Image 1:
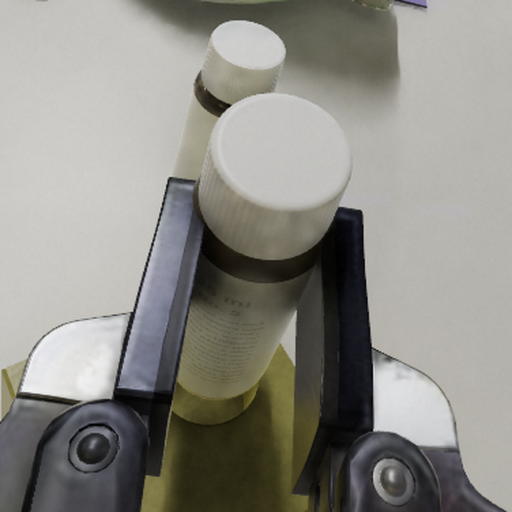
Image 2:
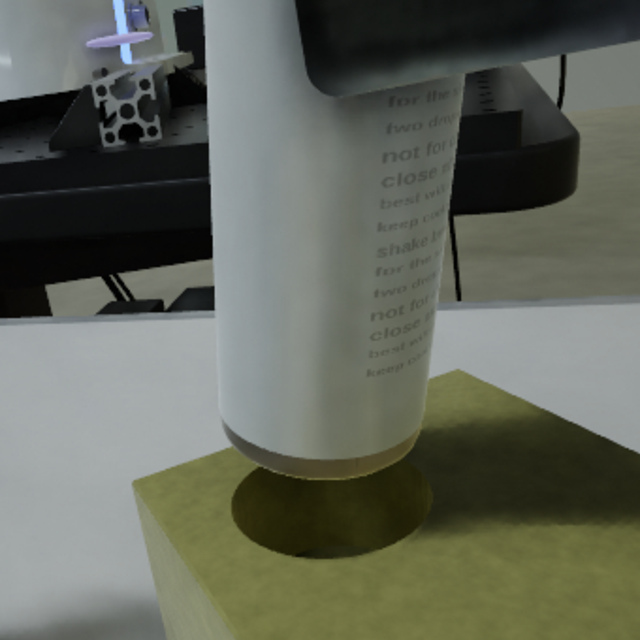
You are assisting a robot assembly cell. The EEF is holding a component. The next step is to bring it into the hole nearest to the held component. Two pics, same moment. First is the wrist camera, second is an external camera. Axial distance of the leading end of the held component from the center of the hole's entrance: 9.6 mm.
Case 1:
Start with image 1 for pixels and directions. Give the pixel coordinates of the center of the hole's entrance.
(207, 368)

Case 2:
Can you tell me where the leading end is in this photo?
(217, 347)

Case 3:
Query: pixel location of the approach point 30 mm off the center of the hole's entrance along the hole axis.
(235, 301)

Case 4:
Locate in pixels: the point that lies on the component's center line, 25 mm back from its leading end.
(232, 301)

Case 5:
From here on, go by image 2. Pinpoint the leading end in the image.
(318, 428)

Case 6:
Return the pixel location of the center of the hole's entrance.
(329, 496)

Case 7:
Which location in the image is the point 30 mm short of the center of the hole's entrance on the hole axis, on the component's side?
(306, 264)

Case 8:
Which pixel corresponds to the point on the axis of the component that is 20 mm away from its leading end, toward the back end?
(324, 271)

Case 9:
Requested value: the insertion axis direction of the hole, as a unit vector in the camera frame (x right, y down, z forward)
[0.15, 0.90, 0.42]

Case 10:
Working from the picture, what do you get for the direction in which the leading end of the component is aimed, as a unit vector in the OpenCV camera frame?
[0.04, 0.87, 0.50]

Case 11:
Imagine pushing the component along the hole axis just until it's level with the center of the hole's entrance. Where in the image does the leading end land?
(325, 494)

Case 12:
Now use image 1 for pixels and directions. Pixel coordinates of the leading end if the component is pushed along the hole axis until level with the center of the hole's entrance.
(209, 367)

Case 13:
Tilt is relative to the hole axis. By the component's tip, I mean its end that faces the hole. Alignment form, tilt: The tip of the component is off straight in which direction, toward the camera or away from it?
The tip is off straight by 7.9° away from the camera.

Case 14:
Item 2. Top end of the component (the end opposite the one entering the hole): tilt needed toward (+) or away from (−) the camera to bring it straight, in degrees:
-7.9°

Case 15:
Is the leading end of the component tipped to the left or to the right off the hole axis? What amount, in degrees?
1.5° right

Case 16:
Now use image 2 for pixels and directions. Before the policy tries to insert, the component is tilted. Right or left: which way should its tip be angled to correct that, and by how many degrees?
Right, 6.7 degrees

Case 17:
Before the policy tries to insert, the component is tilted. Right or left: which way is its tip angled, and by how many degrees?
Left, 6.7 degrees
